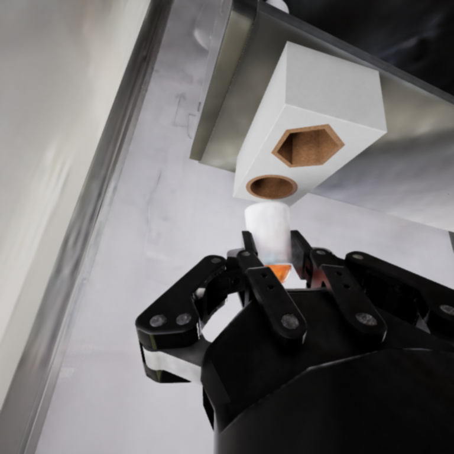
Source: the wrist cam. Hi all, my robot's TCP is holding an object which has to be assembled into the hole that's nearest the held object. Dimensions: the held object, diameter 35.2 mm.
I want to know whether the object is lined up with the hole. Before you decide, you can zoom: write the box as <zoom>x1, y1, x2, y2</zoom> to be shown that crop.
<zoom>160, 110, 340, 290</zoom>
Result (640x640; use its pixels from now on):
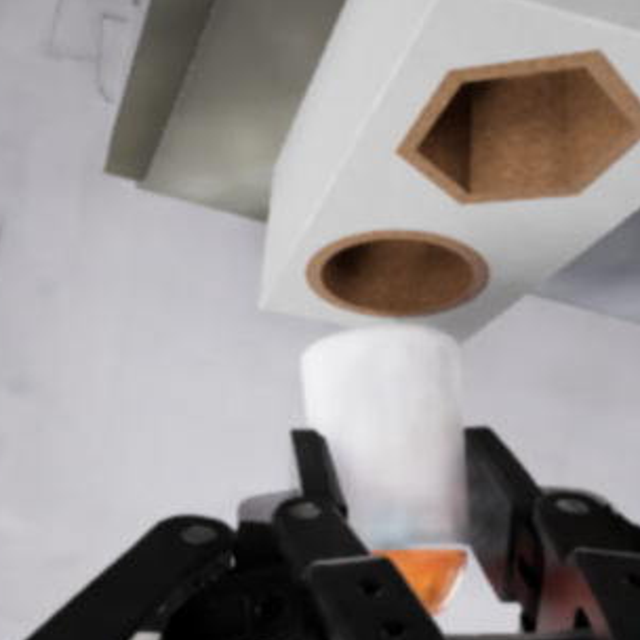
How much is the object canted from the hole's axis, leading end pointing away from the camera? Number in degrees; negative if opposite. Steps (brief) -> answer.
If it were straight, the object would be seen about 66° from end-on
It's seen about 71° from end-on
Its tail end leans 71 - 66 = 5° further from the camera, so its leading end points nearer to the camera
Answer: -5
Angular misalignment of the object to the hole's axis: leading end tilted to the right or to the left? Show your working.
Leading end at (378, 348)
30 mm back along its center line: (388, 479)
If it were straight, that would be at (370, 476)
The difference has a component of 17.6 px to the right
At about 4.72 px/mm, that's 17.6 / 4.72 = 3.7 mm
Its tail end leans asin(3.7 / 30) = 7° that way, so its leading end points to the left
Answer: Left
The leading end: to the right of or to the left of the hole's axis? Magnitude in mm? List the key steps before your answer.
Leading end at (378, 348), hole at (395, 278)
Gap along the axis ≈ 22.0 mm
Pushed straight in, it lands at (383, 263)
Its miss has a component of 13.1 px to the left
Scale that way ≈ 4.25 px/mm
Offset = 13.1 / 4.25 = 3.1 mm
Answer: Left, 3.1 mm
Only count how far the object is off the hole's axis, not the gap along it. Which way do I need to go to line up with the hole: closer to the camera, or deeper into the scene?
Deeper into the scene.
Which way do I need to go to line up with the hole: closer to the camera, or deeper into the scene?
Deeper into the scene.
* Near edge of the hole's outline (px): (398, 238)
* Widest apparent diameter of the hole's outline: 153 px
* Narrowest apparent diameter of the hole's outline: 73 px
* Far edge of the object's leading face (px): (376, 371)
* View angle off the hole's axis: 61 deg
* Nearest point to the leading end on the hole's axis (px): (391, 361)
